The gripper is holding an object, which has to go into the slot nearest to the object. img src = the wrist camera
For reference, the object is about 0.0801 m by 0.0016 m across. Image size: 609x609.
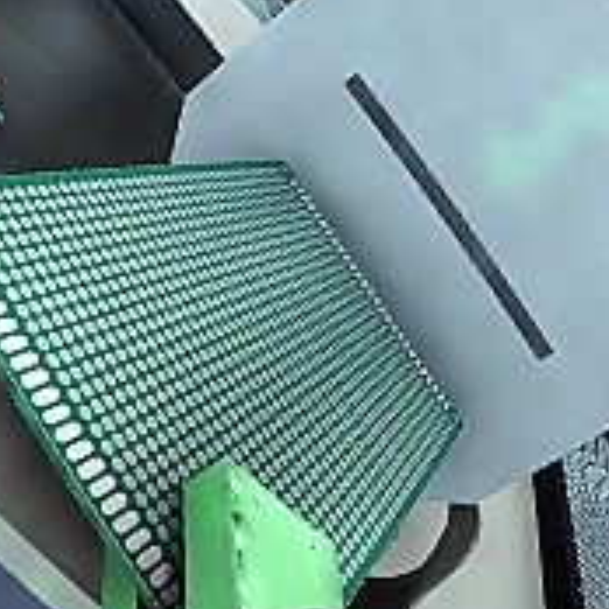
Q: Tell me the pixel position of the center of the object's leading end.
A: (372, 291)

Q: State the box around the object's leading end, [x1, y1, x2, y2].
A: [279, 159, 464, 427]

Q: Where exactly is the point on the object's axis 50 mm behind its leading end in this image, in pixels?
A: (294, 335)

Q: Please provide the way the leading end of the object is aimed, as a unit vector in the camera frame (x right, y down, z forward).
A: [0.46, -0.17, 0.87]

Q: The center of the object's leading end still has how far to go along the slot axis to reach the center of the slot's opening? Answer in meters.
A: Can't tell exactly when looking along the axis: probably 0.0010 to 0.0210 m. A side view would help.

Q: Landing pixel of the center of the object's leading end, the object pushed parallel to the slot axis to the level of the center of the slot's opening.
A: (376, 288)

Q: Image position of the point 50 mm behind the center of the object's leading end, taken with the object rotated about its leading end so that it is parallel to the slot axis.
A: (309, 347)

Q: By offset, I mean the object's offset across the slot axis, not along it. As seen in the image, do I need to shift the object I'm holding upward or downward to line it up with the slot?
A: upward

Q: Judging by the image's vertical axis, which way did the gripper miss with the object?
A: Down

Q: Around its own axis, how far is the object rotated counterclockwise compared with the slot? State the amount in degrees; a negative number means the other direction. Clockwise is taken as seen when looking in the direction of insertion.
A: +0.7

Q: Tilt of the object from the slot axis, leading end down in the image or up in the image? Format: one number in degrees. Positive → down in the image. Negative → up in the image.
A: +2.4

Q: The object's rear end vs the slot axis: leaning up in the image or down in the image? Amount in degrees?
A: Up, 2.4 degrees

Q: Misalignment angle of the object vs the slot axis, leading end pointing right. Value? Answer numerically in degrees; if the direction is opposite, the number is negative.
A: +3.5

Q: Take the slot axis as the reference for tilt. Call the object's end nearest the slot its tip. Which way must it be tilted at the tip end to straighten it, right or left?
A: left
